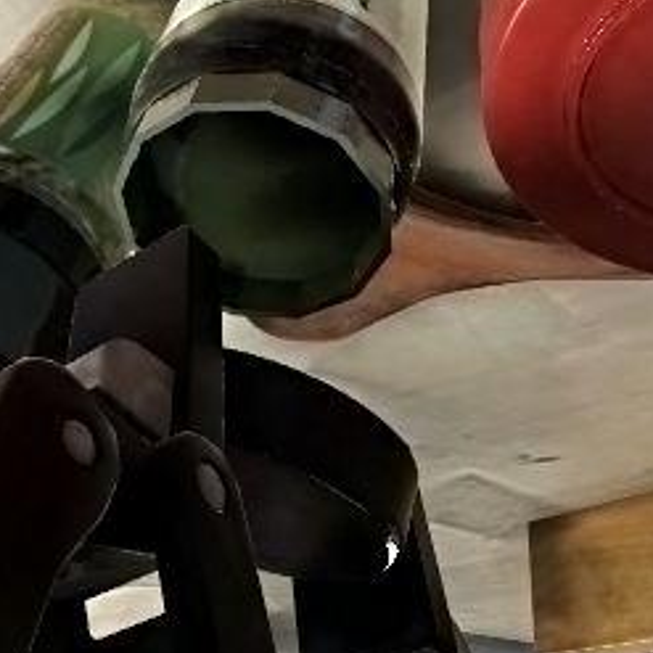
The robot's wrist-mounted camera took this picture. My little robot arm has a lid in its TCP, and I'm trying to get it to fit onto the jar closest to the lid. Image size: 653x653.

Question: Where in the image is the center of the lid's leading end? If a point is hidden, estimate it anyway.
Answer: (250, 434)
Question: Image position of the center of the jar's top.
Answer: (248, 219)
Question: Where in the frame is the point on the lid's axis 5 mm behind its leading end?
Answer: (240, 464)
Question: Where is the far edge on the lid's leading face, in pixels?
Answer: (235, 492)
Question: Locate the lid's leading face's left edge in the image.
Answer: (97, 379)
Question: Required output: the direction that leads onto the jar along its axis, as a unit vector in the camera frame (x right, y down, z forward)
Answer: [0.25, -0.62, 0.74]
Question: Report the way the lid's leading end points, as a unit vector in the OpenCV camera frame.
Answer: [0.34, -0.74, 0.57]
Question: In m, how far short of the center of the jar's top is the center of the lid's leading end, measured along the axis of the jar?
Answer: 0.0218 m
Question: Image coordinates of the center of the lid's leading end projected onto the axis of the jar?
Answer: (219, 323)
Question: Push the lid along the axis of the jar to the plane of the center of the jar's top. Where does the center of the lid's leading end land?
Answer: (273, 328)
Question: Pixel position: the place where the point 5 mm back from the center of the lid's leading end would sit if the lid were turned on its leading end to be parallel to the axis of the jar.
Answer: (244, 462)
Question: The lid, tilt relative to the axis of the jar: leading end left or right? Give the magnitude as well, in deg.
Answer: right, 5°
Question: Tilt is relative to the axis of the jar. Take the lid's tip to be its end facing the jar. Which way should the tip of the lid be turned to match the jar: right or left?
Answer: Left
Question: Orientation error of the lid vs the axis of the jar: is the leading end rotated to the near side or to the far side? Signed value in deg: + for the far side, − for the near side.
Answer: -12
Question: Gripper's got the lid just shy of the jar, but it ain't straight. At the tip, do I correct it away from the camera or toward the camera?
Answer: Away
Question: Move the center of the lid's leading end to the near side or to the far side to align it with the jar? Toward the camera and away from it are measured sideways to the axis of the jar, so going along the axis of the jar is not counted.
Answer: near side
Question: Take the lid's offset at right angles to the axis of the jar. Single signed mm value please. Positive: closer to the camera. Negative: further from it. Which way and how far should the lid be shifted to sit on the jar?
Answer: 22.2
